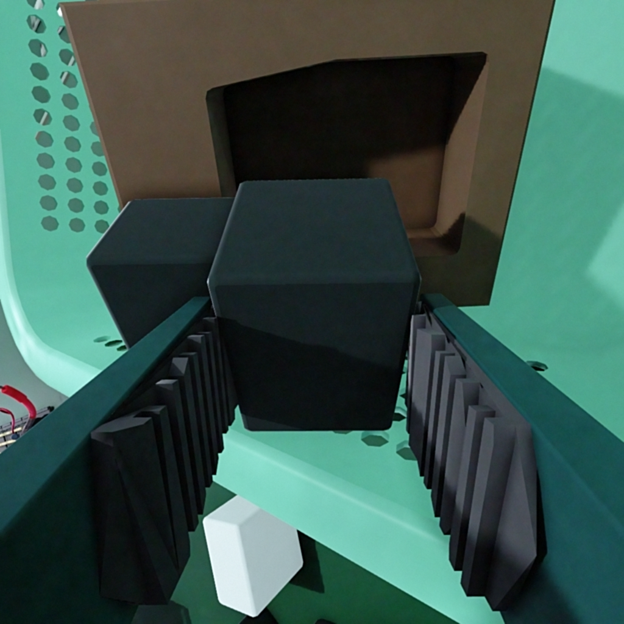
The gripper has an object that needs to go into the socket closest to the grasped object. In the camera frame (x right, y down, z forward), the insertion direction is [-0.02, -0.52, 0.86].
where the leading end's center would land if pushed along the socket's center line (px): (267, 253)
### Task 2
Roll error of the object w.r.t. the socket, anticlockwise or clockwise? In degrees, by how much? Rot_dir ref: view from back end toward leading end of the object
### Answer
clockwise, 1°
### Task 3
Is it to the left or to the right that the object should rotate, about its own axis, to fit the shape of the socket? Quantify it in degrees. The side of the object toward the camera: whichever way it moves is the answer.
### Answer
left, 1°
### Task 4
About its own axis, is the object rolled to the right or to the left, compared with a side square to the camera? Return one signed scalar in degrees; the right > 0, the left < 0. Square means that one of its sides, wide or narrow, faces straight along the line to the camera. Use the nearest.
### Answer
-14
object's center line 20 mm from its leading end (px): (257, 310)
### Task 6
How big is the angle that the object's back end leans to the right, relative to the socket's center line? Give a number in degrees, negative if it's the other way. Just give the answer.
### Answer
-1
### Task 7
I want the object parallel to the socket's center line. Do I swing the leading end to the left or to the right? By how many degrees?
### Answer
left, 1°
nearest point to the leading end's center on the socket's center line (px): (347, 176)
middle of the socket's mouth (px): (345, 172)
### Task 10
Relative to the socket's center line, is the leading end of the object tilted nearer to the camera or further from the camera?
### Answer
nearer
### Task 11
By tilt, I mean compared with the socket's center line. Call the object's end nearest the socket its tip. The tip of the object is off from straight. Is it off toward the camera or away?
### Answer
toward
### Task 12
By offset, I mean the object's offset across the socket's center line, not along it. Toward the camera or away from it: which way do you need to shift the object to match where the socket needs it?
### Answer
Toward
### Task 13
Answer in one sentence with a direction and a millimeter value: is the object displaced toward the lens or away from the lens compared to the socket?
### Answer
It is displaced 21.9 mm away from the lens.
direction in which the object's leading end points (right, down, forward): [0.01, -0.67, 0.75]
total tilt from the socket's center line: 11°
